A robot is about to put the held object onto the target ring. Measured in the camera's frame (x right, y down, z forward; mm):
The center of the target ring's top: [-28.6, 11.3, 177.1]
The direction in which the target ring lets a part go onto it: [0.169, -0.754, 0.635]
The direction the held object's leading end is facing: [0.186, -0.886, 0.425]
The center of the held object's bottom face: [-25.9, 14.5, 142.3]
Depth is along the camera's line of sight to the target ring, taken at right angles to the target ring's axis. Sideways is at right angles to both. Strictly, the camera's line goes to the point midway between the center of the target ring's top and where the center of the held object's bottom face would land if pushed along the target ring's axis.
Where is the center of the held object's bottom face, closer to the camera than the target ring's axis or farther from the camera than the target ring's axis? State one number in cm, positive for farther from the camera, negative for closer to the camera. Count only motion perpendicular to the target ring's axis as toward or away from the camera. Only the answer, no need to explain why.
-2.55
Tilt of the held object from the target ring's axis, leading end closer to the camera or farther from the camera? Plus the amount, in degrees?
14° closer
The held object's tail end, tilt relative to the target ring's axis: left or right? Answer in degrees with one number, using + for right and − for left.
3
